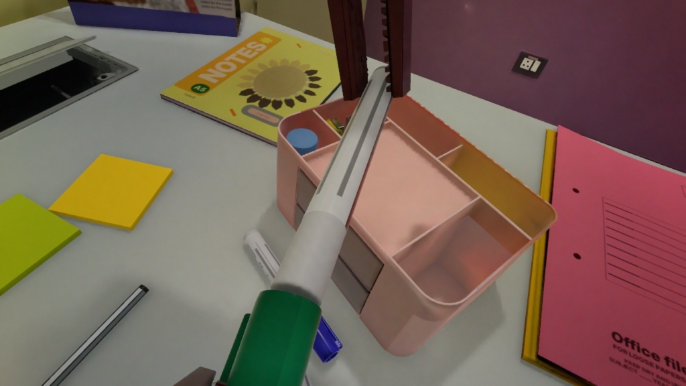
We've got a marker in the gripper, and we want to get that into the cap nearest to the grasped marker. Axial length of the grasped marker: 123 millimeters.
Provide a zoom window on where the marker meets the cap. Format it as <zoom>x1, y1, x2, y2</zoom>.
<zoom>180, 130, 410, 360</zoom>
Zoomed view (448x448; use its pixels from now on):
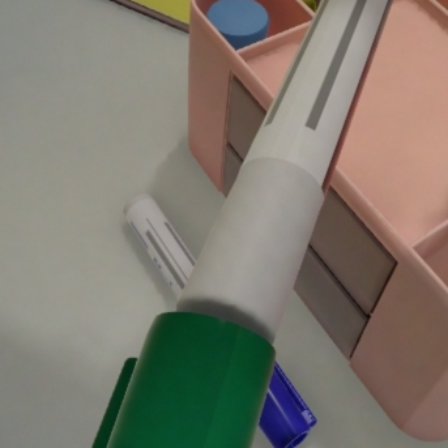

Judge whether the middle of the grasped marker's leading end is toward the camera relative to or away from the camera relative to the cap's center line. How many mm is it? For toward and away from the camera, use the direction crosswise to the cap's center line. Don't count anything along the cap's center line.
0.3 mm away

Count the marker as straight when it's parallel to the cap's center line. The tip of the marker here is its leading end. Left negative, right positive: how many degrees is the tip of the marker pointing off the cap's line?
-5°

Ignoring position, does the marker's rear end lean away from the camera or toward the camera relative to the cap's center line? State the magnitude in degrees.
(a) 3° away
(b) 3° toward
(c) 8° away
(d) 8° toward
c

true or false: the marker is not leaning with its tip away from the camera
true

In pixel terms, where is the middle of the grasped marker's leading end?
[222, 329]

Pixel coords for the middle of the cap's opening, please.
[214, 339]

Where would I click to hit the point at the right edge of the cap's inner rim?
[269, 355]

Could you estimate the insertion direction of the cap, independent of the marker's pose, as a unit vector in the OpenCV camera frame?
[-0.21, 0.78, -0.59]

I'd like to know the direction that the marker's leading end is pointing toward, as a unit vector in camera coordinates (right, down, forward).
[-0.27, 0.67, -0.69]

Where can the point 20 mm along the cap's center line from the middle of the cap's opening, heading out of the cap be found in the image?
[257, 202]

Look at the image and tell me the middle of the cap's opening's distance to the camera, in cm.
8.9 cm

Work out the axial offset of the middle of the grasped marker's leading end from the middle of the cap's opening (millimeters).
1.5

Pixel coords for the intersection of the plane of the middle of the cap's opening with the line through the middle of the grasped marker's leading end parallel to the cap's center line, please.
[219, 341]

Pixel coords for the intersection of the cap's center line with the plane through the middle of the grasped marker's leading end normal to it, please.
[218, 327]
